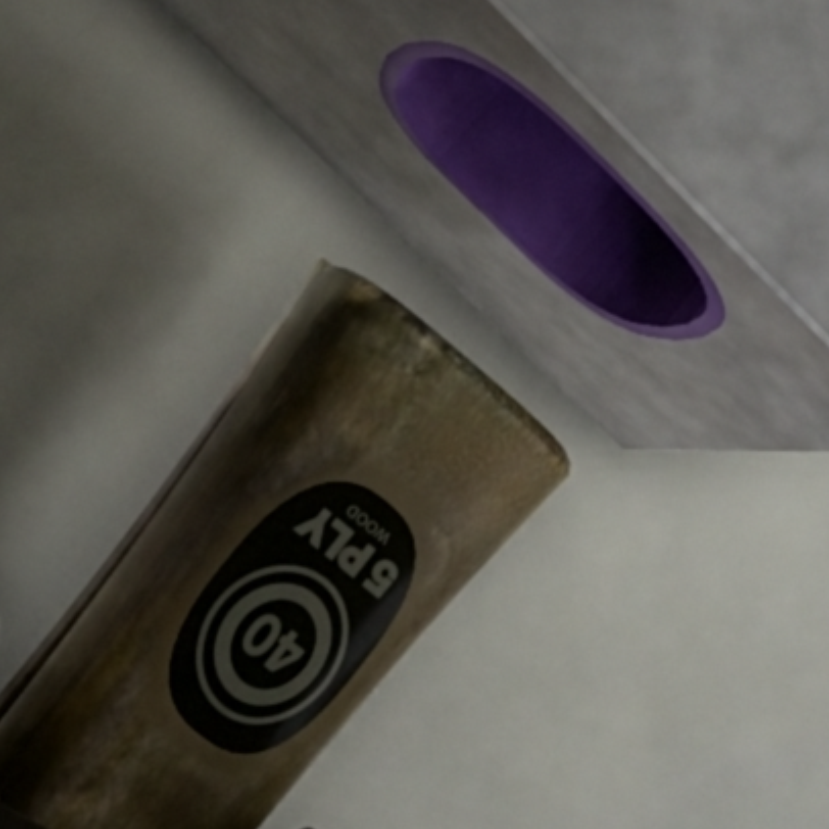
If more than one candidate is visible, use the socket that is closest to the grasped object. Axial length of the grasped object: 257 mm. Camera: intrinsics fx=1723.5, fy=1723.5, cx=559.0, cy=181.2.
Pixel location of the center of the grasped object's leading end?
[447, 359]

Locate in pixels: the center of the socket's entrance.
[546, 198]

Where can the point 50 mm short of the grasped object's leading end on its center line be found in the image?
[110, 768]

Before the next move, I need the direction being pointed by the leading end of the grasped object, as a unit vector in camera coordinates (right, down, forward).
[0.62, -0.74, 0.28]

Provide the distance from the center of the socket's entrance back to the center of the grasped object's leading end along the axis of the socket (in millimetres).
18.8 mm

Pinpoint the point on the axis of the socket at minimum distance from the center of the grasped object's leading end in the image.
[433, 332]

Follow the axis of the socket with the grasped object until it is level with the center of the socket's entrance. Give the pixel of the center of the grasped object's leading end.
[557, 227]

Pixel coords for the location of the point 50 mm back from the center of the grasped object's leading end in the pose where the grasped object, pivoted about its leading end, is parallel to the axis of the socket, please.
[107, 771]

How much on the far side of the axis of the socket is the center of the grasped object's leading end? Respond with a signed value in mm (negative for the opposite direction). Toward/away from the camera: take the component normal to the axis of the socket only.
4.5

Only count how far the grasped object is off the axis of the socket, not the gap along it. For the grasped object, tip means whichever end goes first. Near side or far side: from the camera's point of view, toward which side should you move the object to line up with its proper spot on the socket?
Near side
